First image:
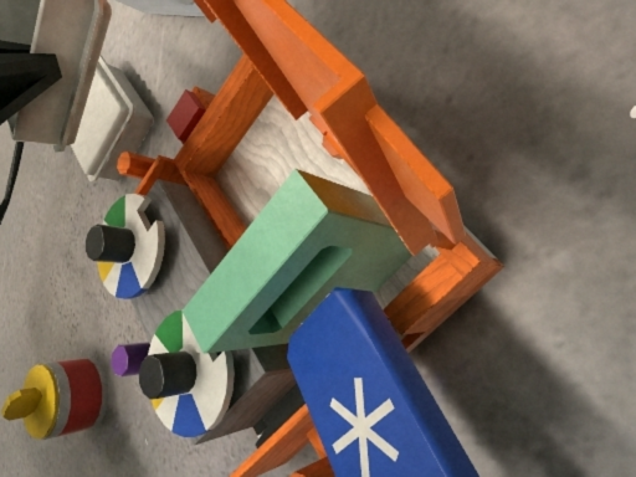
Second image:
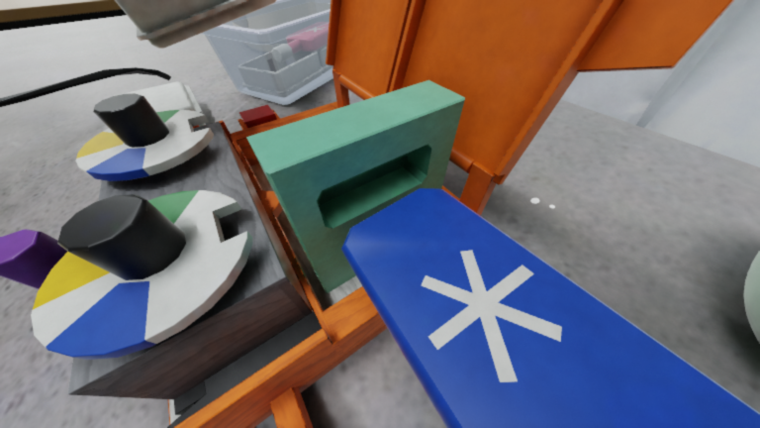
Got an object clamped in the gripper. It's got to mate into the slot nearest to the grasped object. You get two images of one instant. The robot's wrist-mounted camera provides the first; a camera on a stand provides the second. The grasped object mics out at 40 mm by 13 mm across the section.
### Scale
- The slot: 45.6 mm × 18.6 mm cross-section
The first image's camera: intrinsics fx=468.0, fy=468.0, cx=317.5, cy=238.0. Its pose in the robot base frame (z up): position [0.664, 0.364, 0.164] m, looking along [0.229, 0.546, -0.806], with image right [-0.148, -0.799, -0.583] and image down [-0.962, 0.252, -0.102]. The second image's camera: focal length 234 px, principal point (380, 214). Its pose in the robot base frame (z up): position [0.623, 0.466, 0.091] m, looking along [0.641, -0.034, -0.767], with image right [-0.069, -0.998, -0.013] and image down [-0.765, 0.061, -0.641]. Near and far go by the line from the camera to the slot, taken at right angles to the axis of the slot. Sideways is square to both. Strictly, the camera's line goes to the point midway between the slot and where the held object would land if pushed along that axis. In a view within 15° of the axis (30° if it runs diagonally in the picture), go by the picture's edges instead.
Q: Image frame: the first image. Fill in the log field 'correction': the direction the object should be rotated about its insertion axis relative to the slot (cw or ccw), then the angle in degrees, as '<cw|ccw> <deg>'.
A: cw 6.8
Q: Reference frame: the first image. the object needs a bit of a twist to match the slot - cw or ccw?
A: cw
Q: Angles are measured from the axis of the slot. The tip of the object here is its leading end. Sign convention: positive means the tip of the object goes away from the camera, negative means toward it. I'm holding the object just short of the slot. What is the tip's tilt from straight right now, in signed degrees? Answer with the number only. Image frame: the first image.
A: 6.0
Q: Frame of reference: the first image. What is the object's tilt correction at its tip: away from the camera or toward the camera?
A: The tip needs 6.0° toward the camera.
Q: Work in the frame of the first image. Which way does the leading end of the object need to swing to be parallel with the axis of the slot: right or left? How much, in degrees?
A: 7.4 degrees left
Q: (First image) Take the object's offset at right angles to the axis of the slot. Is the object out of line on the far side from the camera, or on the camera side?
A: On the far side from the camera, 7.8 mm.
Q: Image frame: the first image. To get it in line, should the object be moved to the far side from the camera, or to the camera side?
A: To the camera side, 7.8 mm.
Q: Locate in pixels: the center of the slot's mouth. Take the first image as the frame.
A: (300, 292)
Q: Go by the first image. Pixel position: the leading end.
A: (321, 312)
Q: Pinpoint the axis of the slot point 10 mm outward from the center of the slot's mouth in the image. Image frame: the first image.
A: (315, 315)
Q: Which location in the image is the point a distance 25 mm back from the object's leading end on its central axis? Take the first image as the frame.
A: (351, 374)
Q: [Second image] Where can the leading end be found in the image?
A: (388, 216)
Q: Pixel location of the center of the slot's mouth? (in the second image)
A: (380, 186)
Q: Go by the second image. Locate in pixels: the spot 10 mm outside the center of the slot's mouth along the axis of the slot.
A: (397, 203)
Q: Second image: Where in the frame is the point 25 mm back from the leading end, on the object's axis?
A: (433, 265)
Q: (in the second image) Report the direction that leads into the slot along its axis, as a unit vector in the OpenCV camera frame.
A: [-0.56, -0.63, 0.54]
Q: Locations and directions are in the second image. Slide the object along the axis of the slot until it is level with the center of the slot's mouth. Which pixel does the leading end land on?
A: (376, 203)
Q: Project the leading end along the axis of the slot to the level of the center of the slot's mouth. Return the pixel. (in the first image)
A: (310, 296)
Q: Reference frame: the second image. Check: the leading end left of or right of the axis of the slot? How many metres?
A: 0.0054 m left
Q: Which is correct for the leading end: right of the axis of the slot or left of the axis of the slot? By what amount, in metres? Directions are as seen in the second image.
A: 0.0054 m left
